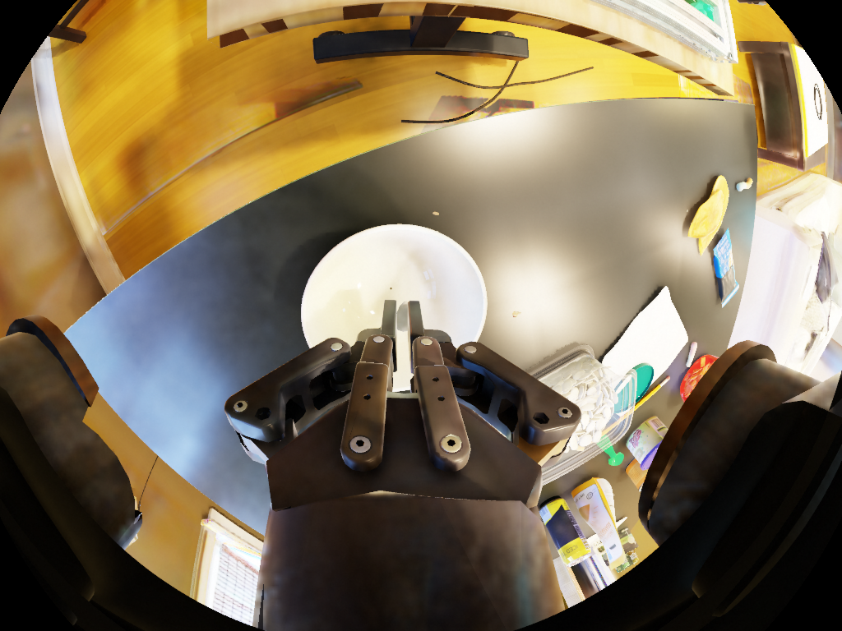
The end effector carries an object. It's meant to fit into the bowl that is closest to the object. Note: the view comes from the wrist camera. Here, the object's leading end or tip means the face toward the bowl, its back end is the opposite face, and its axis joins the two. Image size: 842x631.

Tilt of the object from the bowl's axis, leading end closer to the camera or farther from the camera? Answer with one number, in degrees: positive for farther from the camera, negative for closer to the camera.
-3.5
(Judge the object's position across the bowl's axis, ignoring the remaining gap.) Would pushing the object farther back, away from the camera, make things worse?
No
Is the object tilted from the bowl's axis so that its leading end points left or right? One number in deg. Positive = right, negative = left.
4.5
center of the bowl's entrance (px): [397, 320]
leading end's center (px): [405, 315]
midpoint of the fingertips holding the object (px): [405, 315]
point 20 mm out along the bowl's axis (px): [402, 337]
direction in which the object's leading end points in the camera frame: [-0.13, -0.54, 0.83]
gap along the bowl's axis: 8.1 mm
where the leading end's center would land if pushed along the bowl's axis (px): [402, 308]
